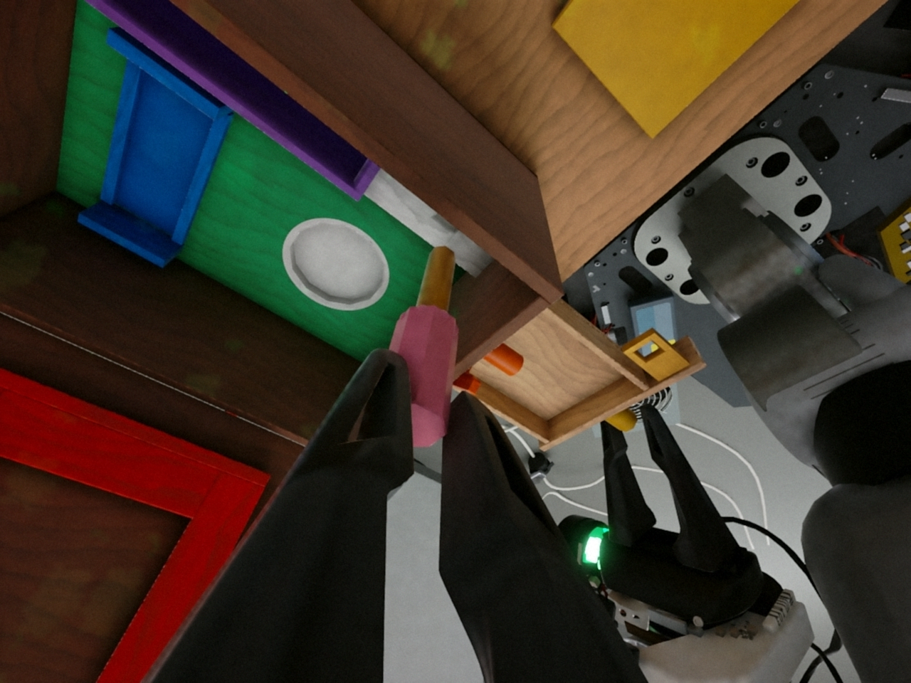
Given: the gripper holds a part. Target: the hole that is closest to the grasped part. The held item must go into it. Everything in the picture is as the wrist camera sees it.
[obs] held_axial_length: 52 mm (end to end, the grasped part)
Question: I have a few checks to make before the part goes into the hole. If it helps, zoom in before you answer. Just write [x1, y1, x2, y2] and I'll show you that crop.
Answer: [320, 140, 540, 360]
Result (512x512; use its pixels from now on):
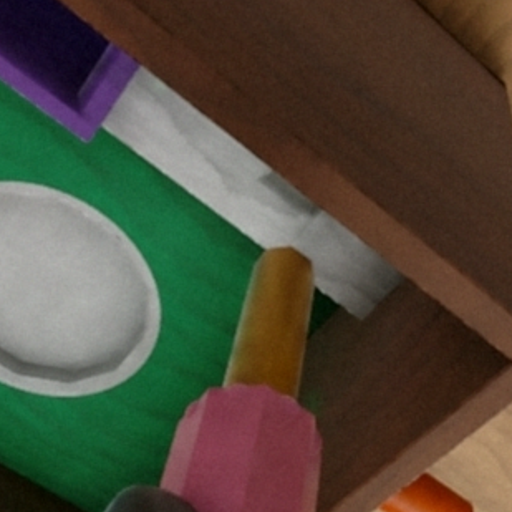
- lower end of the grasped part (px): (287, 258)
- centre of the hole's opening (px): (306, 175)
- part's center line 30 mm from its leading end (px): (250, 443)
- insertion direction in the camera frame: [0.07, -0.67, 0.74]
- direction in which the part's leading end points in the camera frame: [0.08, -0.67, 0.74]
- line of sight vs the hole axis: 25.2 degrees
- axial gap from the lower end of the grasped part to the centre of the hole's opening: 28 mm
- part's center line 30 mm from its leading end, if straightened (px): (255, 445)
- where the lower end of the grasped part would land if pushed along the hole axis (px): (306, 148)
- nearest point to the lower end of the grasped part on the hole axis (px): (287, 288)

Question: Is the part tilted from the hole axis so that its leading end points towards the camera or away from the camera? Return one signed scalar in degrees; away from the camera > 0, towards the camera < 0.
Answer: +0.1

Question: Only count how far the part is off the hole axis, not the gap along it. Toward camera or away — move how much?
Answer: 4 mm away from the camera.

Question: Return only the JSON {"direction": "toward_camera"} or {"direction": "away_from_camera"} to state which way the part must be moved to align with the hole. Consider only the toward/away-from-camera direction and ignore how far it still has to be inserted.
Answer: {"direction": "away_from_camera"}
